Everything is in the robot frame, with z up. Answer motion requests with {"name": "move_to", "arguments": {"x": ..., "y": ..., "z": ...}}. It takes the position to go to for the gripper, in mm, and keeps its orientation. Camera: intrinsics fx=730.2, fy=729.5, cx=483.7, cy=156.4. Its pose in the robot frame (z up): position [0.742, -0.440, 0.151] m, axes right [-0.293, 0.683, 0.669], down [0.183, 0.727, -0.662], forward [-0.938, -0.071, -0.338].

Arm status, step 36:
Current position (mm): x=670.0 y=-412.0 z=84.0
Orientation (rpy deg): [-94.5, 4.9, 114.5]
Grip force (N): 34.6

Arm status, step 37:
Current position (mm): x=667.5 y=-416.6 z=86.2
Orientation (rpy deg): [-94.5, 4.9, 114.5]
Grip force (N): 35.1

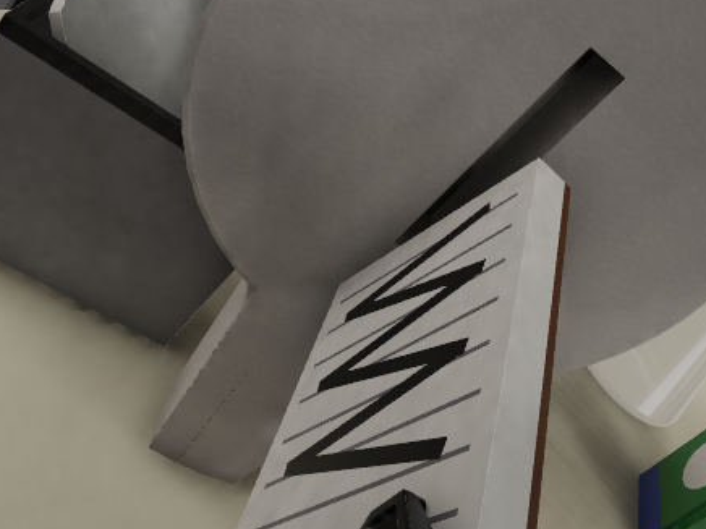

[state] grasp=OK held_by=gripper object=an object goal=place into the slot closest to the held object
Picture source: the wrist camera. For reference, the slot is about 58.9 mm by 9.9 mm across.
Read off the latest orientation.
[-94.5, 4.9, 114.5]
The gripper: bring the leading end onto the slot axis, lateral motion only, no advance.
{"name": "move_to", "arguments": {"x": 666.9, "y": -415.5, "z": 103.2}}
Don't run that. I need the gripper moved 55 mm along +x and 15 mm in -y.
{"name": "move_to", "arguments": {"x": 722.5, "y": -431.6, "z": 86.2}}
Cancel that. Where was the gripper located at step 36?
x=670.0 y=-412.0 z=84.0
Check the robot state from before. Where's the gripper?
x=667.5 y=-416.6 z=86.2
